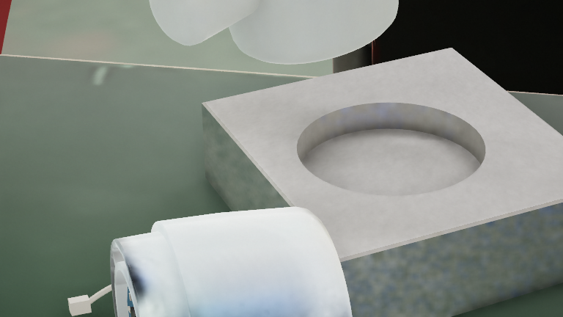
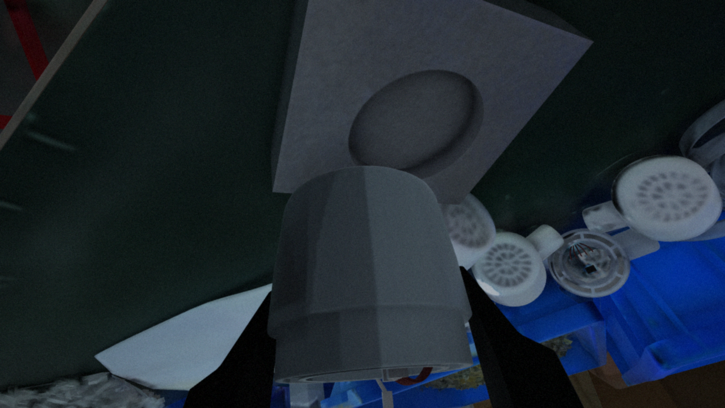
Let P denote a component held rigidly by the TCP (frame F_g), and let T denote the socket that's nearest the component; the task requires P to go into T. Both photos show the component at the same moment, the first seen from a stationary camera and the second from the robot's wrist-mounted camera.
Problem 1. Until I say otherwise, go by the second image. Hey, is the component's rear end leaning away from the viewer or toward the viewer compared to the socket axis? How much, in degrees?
5 deg away
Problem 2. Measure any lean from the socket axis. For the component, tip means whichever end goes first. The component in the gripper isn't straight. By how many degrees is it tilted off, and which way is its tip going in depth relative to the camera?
5°, tip toward the camera
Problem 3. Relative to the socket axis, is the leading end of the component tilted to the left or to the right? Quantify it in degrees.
9 deg right
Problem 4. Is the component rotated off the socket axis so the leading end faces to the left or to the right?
right
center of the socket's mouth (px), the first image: (390, 146)
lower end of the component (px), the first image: (317, 29)
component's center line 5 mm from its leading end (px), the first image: (314, 15)
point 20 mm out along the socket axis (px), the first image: (391, 91)
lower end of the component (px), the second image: (360, 205)
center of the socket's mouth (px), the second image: (416, 135)
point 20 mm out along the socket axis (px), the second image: (431, 167)
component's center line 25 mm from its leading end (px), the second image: (365, 270)
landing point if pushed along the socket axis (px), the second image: (345, 148)
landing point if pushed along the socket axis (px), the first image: (318, 115)
